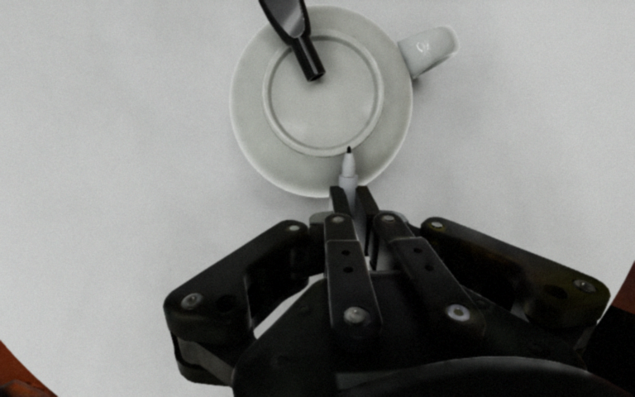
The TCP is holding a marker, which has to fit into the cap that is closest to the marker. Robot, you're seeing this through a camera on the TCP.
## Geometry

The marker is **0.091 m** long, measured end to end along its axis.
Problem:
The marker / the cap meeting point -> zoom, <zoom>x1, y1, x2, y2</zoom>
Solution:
<zoom>270, 20, 440, 190</zoom>
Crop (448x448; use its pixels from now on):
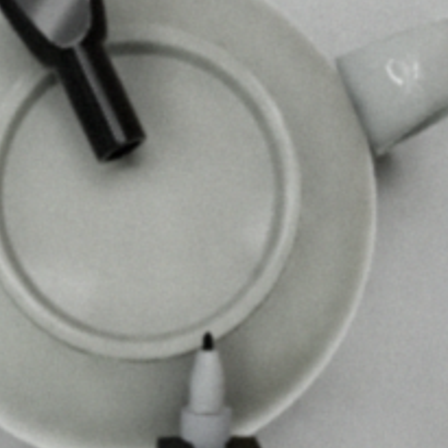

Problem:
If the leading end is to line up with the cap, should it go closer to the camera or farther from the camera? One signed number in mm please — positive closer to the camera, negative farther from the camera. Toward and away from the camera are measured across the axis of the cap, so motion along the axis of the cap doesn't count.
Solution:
+4

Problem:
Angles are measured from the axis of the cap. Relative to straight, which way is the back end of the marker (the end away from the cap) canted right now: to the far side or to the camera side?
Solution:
Far side

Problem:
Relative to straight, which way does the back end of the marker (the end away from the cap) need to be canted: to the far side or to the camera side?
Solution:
Camera side

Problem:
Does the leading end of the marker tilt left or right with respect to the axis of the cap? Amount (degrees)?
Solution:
right, 26 deg

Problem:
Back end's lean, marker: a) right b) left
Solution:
b

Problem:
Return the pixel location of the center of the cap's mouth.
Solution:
[122, 150]

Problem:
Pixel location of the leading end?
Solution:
[208, 329]

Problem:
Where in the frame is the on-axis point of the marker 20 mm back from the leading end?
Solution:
[205, 428]

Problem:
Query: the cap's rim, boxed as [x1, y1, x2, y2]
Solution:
[104, 140, 140, 160]

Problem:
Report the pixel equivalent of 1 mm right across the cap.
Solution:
5.5

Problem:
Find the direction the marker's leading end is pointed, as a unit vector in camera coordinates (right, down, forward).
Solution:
[0.00, -0.96, -0.29]

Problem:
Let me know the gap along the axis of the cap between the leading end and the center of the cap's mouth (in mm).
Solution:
37 mm

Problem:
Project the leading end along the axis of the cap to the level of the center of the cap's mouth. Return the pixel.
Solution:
[125, 154]

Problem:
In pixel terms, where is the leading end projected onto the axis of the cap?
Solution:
[207, 330]

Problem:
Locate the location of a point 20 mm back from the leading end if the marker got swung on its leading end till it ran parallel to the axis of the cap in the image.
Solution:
[251, 421]

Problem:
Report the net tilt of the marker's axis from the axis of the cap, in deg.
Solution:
27 deg
